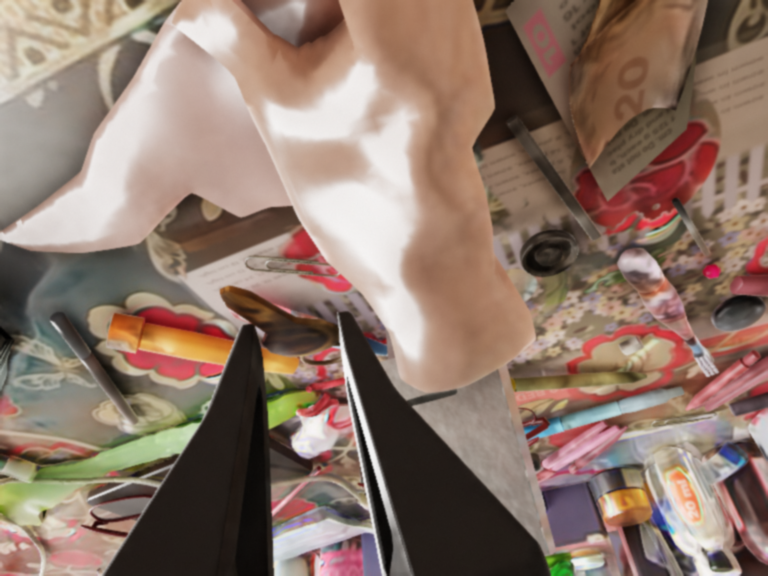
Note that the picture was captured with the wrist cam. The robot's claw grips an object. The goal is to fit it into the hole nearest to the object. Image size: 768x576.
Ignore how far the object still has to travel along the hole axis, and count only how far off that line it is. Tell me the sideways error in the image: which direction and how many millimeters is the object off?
Left, 10.1 mm

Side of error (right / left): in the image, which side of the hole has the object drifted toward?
Left

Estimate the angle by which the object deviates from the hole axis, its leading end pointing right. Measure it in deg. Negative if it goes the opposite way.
1

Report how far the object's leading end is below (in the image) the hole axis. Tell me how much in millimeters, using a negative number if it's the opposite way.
2.4

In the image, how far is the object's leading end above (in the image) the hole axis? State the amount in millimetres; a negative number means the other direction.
-2.4

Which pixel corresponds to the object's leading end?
[338, 360]

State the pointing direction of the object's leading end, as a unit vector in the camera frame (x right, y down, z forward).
[0.37, 0.39, 0.85]

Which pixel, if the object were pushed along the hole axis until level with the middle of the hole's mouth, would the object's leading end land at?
[407, 405]

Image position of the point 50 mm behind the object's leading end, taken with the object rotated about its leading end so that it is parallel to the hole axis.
[241, 298]
